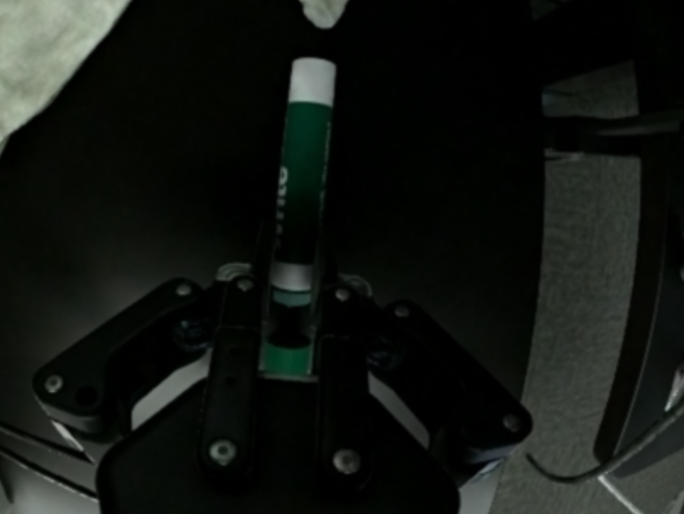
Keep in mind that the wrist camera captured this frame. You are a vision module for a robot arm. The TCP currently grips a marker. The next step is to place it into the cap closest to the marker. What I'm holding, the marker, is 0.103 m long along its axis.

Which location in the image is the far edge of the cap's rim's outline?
(289, 332)
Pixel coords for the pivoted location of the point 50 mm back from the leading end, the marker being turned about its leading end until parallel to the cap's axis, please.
(300, 189)
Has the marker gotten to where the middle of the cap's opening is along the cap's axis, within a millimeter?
no
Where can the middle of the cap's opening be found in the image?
(288, 339)
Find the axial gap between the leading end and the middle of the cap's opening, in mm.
15.4 mm
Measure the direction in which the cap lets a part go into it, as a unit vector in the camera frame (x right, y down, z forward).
[-0.09, 0.99, 0.14]
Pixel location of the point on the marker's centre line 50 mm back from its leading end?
(301, 189)
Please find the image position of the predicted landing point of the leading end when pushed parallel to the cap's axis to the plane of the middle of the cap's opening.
(287, 340)
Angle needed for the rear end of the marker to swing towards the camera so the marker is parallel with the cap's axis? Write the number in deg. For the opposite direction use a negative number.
-0.1
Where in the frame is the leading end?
(290, 307)
